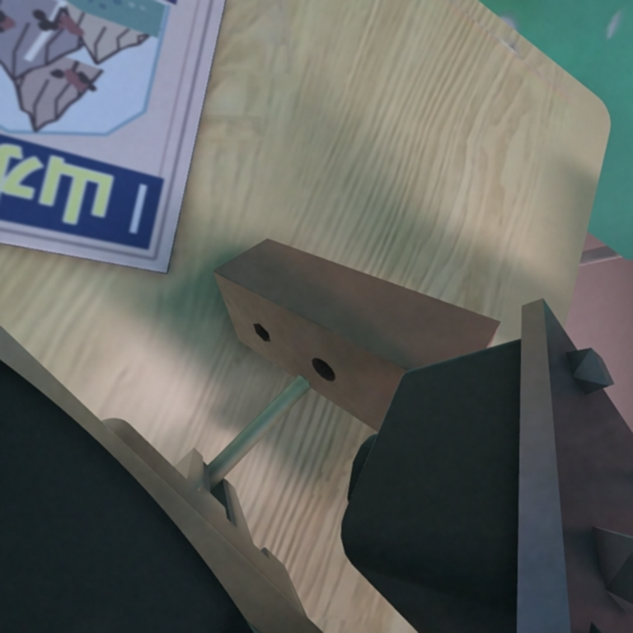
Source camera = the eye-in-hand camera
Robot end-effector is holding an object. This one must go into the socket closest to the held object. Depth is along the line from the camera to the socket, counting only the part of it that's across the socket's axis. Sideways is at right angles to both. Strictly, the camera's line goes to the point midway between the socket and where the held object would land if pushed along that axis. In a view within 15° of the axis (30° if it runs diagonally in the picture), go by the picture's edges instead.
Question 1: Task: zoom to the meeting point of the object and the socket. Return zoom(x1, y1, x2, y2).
zoom(220, 330, 360, 470)
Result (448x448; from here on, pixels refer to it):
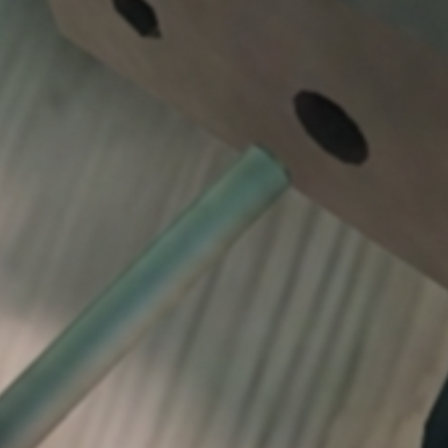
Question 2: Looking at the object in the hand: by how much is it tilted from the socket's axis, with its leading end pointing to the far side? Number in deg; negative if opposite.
-13
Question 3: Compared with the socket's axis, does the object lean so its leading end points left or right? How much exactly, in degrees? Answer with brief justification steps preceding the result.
Leading end at [275, 160]
30 mm back along its center line: [64, 373]
If it were straight, that would be at [66, 374]
The difference has a component of 2.2 px left
At about 10.38 px/mm, that's 2.2 / 10.38 = 0.2 mm
Its rear end leans asin(0.2 / 30) = 0° that way
Final answer: 0 degrees
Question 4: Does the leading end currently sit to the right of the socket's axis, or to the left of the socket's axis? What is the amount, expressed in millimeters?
left, 1.9 mm
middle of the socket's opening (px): [330, 128]
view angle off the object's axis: 80 degrees
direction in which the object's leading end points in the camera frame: [0.69, -0.64, 0.33]
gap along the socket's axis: 7.8 mm
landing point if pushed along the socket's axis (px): [319, 115]
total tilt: 13 degrees
